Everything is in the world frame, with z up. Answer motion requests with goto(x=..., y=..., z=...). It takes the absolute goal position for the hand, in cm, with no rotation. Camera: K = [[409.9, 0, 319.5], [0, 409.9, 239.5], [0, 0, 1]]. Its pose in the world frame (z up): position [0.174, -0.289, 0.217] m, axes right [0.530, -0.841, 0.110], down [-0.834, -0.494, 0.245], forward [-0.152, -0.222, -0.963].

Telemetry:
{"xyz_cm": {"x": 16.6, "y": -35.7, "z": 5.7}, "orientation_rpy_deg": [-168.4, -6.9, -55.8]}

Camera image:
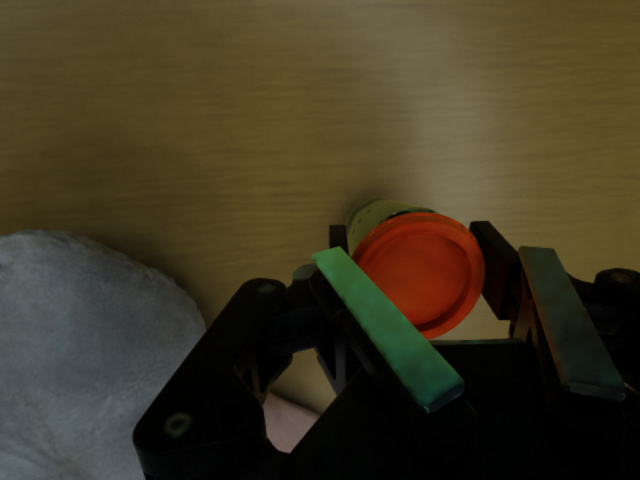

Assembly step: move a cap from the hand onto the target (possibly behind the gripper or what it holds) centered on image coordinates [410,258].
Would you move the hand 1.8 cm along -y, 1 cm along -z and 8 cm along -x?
goto(x=8.6, y=-37.5, z=4.7)
